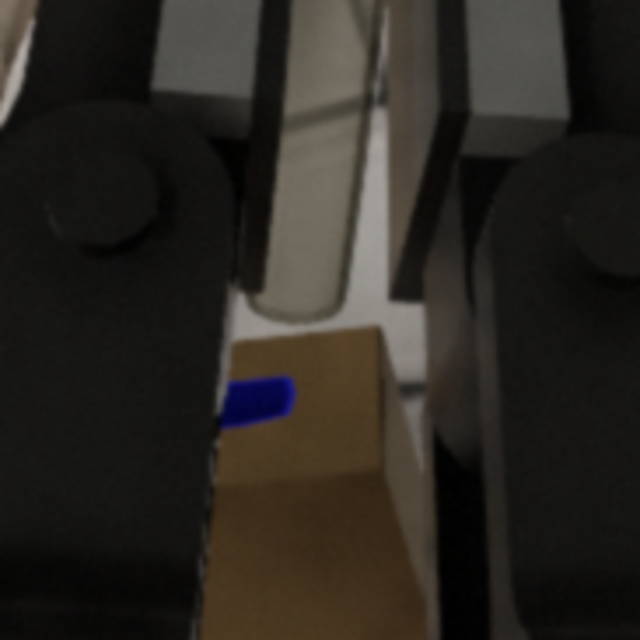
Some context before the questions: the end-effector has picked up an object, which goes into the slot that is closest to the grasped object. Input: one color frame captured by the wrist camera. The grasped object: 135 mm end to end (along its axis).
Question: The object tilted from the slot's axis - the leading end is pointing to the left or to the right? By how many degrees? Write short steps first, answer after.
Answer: Leading end at (293, 322)
30 mm back along its center line: (311, 128)
If it were straight, that would be at (224, 120)
The difference has a component of 76.6 px to the right
At about 11.33 px/mm, that's 76.6 / 11.33 = 6.8 mm
Its tail end leans asin(6.8 / 30) = 13° that way, so its leading end points to the left
=> 13° left

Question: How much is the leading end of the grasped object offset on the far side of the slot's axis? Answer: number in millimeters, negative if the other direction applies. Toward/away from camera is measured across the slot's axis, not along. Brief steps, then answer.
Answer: Leading end at (293, 322), slot at (221, 405)
Gap along the axis ≈ 0.7 mm
Pushed straight in, it lands at (294, 327)
Its miss has a component of 44.8 px further from the camera
Scale that way ≈ 8.08 px/mm
Offset = 44.8 / 8.08 = 5.5 mm
=> 5.5

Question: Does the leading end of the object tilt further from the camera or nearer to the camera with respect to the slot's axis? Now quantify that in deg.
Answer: 8° further
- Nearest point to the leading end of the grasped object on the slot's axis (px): (219, 401)
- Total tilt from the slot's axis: 15°
